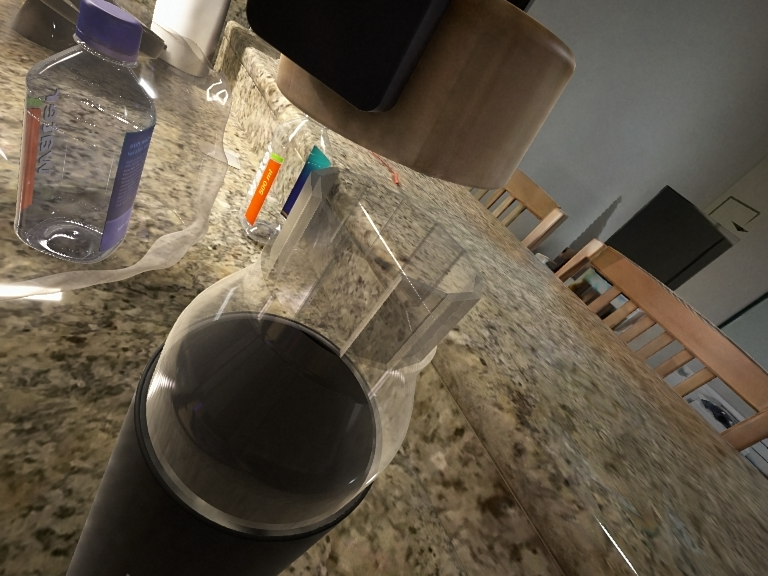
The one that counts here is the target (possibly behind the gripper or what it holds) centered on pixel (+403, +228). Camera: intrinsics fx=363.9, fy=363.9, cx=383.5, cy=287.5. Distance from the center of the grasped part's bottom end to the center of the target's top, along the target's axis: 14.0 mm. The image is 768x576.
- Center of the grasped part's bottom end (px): x=397, y=131
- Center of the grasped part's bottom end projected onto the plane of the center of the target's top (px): x=362, y=188
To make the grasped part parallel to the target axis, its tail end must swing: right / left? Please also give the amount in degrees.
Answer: 10° right
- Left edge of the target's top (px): x=316, y=168
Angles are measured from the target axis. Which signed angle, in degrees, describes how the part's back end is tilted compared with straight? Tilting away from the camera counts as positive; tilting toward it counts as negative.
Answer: -3°
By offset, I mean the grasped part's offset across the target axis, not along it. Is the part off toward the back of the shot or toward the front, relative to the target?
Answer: Toward the back
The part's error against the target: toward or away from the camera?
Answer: Away
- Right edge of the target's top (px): x=484, y=283
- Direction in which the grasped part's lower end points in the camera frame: [-0.37, 0.76, 0.53]
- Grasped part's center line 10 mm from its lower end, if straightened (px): x=425, y=85
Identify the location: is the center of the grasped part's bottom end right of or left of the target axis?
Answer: Left
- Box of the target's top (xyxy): [310, 167, 483, 300]
